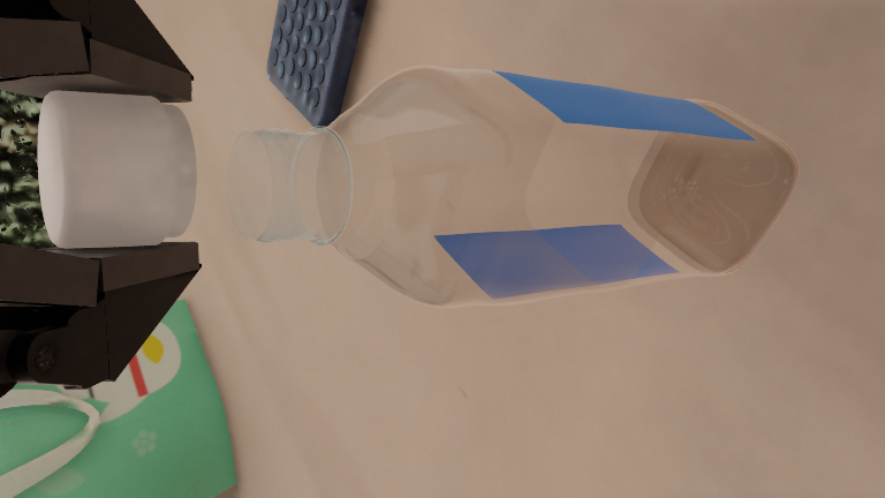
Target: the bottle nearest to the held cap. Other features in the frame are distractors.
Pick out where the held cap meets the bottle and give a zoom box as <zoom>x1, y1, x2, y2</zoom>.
<zoom>0, 50, 380, 430</zoom>
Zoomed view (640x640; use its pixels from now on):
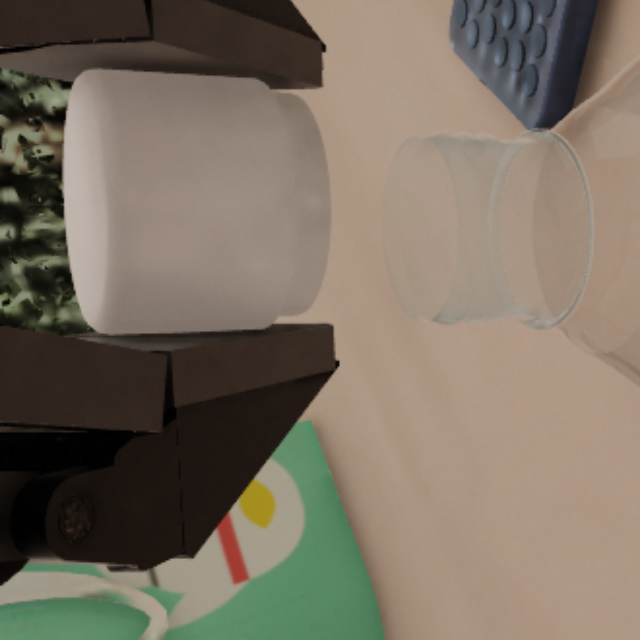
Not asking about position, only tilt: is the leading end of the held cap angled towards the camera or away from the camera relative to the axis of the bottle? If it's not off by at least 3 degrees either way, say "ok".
ok
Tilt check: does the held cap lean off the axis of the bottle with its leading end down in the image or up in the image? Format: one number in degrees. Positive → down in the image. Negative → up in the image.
0
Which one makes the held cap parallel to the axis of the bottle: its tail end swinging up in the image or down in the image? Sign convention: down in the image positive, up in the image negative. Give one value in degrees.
0
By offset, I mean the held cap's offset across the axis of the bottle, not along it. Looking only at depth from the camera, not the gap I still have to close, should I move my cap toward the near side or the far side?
Toward the near side.
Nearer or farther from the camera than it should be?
farther
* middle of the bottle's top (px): (432, 230)
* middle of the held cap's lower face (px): (294, 205)
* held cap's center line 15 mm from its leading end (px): (170, 203)
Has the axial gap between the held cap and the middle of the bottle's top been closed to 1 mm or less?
no
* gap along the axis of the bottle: 16.2 mm
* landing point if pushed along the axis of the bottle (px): (411, 206)
